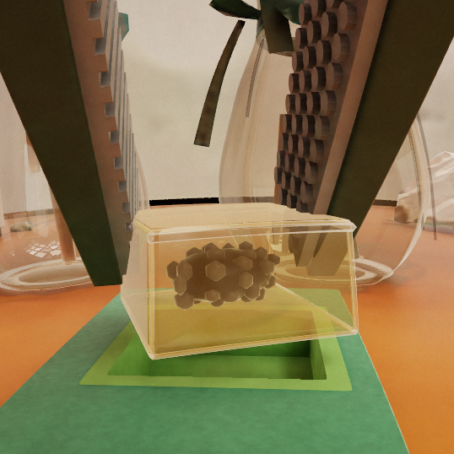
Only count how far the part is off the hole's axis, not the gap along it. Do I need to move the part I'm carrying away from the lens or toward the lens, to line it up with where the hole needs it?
I need to move it away from the lens.

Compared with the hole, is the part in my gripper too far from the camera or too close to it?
It's too close to the camera.
